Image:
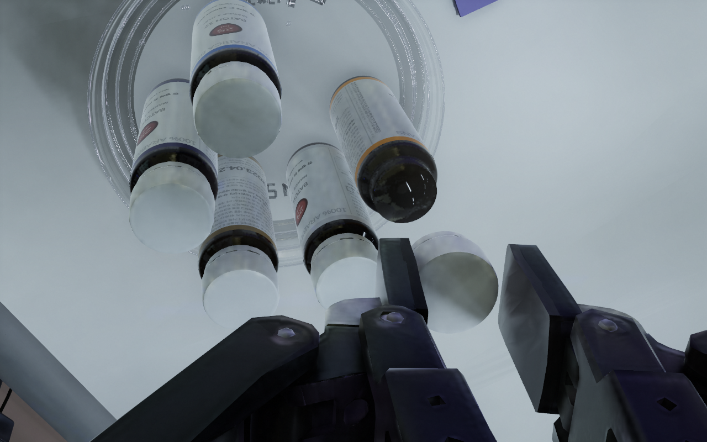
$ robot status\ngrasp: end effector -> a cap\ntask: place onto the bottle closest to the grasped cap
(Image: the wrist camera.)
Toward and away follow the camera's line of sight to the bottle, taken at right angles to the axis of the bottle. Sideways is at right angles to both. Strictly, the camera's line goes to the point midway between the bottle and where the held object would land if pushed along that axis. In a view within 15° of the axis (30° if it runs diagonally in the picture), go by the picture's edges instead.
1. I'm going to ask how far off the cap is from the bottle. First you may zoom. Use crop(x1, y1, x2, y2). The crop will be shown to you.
crop(280, 140, 520, 380)
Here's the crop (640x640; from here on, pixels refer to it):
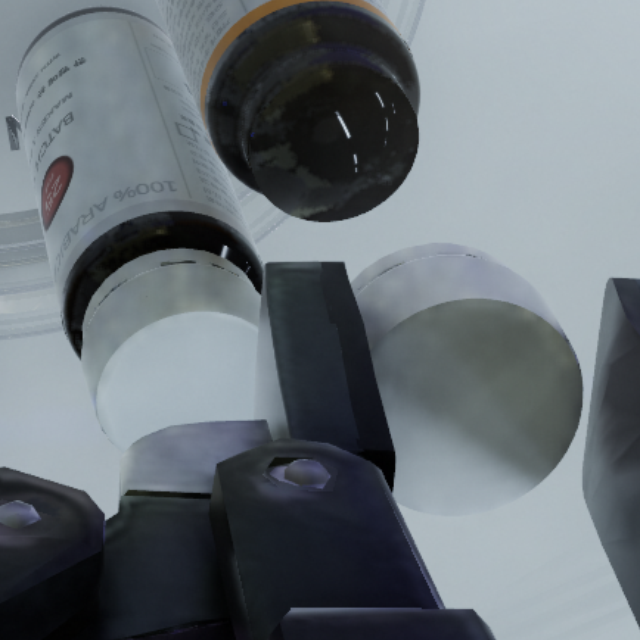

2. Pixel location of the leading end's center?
(430, 345)

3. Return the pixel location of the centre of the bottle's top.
(335, 147)

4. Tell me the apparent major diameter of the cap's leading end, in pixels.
224

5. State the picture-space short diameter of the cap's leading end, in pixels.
198

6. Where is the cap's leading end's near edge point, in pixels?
(384, 254)

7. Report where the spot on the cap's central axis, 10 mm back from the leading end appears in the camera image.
(455, 392)

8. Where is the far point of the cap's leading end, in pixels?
(474, 432)

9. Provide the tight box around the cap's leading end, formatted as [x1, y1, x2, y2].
[319, 241, 539, 445]

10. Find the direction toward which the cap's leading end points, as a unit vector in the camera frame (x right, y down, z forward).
[-0.11, -0.35, 0.93]

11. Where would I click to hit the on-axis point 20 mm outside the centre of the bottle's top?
(384, 244)

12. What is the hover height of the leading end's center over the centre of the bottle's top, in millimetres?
32.4

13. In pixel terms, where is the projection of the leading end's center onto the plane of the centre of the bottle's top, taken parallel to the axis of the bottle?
(346, 177)

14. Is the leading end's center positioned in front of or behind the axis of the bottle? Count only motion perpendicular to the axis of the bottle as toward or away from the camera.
Behind

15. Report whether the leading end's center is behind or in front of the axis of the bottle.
Behind

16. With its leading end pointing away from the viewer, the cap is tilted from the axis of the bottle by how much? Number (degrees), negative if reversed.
10

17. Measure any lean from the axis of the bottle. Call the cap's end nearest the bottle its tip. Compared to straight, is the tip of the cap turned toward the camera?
No

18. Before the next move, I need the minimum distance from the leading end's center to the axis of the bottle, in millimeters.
3.9
